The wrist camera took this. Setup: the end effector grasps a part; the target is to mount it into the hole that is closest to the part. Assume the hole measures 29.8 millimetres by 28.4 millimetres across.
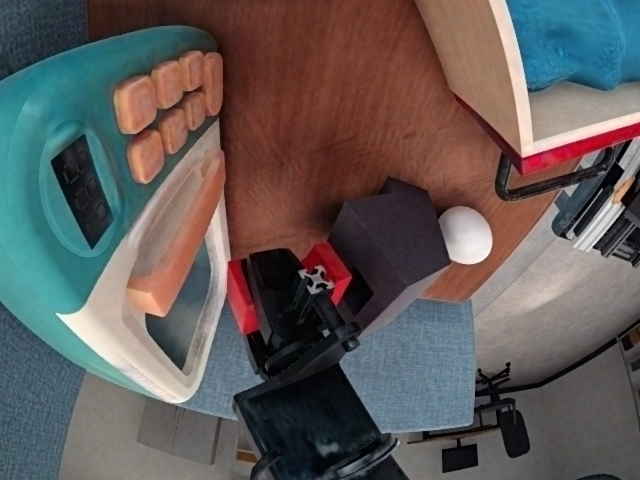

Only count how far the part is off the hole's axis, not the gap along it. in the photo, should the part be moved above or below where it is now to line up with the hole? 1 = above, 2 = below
2
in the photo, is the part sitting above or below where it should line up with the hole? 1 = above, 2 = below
1
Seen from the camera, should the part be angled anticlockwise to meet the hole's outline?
No
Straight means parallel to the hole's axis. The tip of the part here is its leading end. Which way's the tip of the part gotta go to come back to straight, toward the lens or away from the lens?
Toward
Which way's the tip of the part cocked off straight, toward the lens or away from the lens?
Away
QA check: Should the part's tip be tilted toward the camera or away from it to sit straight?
The tip should be tilted 2° toward the camera.
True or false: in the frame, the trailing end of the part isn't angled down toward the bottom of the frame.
True
